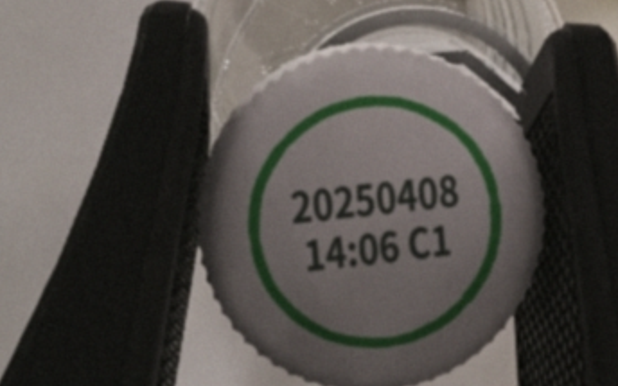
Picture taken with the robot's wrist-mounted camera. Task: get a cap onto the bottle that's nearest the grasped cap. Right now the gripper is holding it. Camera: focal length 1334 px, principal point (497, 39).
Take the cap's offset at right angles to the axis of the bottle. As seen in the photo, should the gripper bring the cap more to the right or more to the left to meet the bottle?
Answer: It should bring it more to the right.

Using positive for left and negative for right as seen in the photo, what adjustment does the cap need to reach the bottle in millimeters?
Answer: -6.7 mm

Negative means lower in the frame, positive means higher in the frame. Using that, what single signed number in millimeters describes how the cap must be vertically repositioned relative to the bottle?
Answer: +2.1 mm

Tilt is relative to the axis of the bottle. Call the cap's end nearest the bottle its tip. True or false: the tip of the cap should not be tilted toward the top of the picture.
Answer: False

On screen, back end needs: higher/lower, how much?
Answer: Lower, 5°
